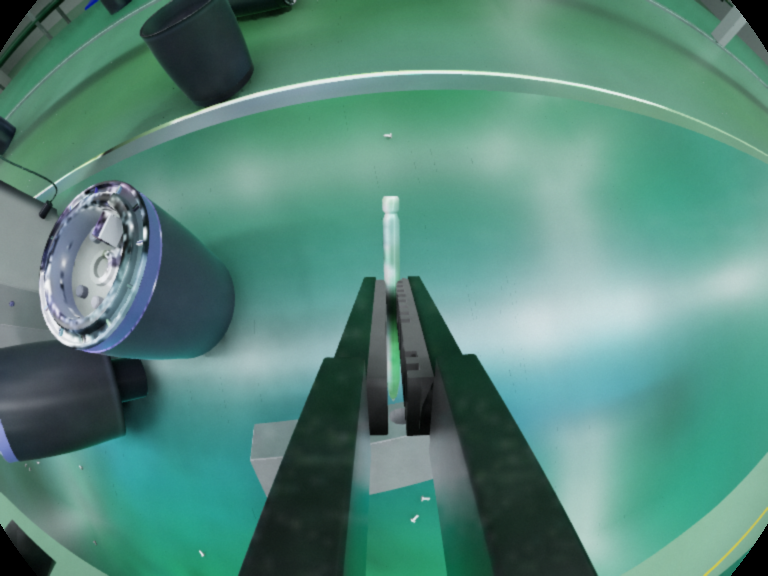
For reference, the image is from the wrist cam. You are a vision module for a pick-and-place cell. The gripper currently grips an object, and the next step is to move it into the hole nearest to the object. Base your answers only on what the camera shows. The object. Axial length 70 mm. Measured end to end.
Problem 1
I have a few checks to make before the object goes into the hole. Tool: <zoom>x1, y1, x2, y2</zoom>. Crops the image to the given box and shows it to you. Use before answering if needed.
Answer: <zoom>320, 320, 440, 440</zoom>
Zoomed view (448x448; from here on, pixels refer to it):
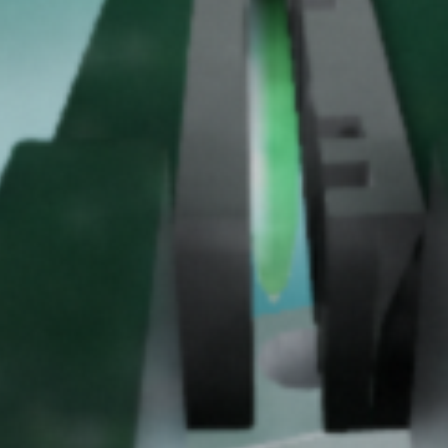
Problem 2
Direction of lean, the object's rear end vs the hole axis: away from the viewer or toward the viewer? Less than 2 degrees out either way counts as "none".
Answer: none
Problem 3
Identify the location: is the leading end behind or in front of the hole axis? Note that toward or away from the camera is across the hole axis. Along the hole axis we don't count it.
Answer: Behind
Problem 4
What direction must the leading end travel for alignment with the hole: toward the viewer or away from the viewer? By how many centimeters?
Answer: 0.16 cm toward
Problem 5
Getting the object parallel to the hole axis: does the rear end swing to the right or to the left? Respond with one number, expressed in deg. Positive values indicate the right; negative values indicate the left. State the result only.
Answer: -1
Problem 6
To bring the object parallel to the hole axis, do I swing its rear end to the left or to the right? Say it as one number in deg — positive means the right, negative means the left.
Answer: -1
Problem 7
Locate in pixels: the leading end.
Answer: x=273, y=304
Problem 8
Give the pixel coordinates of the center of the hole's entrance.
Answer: x=306, y=358
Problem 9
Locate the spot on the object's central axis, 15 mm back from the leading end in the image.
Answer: x=272, y=173
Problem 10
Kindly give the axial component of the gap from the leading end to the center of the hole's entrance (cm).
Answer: 0.57
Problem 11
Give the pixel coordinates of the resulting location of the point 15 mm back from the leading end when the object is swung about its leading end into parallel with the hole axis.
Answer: x=269, y=173
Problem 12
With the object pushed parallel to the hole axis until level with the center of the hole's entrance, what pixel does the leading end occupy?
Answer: x=275, y=348
